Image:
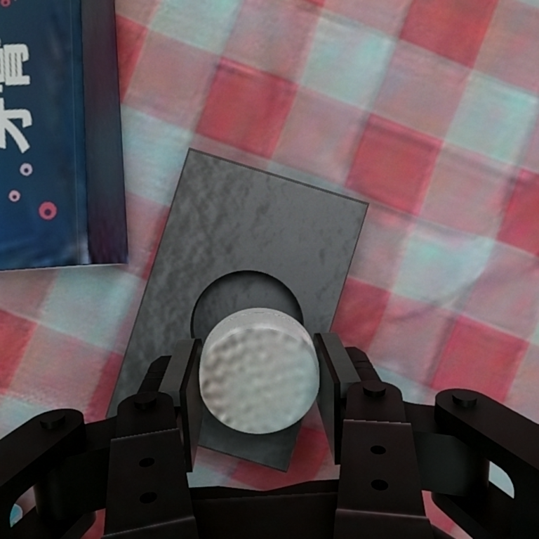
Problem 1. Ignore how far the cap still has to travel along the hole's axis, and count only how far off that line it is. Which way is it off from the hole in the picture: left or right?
Right
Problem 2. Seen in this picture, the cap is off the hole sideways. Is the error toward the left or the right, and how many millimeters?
Toward the right, 4 mm
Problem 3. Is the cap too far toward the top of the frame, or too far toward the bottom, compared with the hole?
Too far toward the bottom
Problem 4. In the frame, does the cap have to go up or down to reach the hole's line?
It has to go up in the frame.
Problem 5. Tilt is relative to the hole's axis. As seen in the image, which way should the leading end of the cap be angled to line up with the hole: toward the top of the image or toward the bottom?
bottom
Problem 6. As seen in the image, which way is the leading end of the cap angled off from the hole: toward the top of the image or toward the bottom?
top
